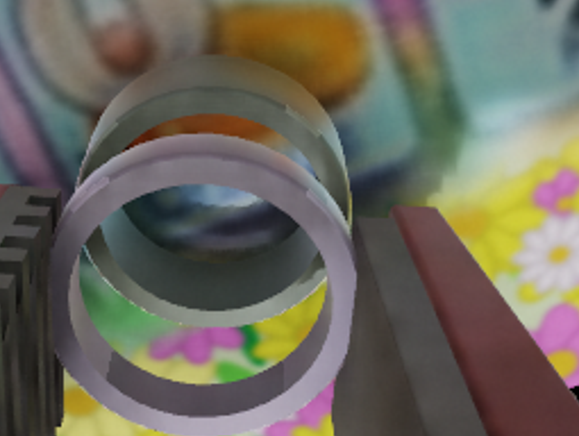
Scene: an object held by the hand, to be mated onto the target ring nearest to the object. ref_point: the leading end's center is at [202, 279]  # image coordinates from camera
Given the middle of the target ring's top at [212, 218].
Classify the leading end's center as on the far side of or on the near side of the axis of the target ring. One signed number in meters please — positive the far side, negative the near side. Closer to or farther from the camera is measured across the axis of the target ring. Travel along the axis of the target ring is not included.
-0.0003
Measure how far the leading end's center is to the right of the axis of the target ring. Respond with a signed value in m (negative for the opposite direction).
-0.0004
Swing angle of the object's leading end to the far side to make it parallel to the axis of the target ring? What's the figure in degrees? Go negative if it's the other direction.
-7
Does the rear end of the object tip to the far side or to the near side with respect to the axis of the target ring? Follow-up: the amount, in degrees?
7° to the near side
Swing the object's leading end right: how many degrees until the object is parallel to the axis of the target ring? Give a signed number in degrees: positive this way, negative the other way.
0
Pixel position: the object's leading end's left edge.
[49, 265]
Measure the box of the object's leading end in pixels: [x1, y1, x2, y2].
[50, 131, 356, 406]
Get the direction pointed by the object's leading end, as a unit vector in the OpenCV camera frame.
[0.03, -0.35, 0.94]
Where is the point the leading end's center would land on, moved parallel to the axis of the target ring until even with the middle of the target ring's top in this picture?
[208, 214]
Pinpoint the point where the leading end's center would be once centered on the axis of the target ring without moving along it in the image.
[206, 282]
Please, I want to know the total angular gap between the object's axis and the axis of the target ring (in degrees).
7
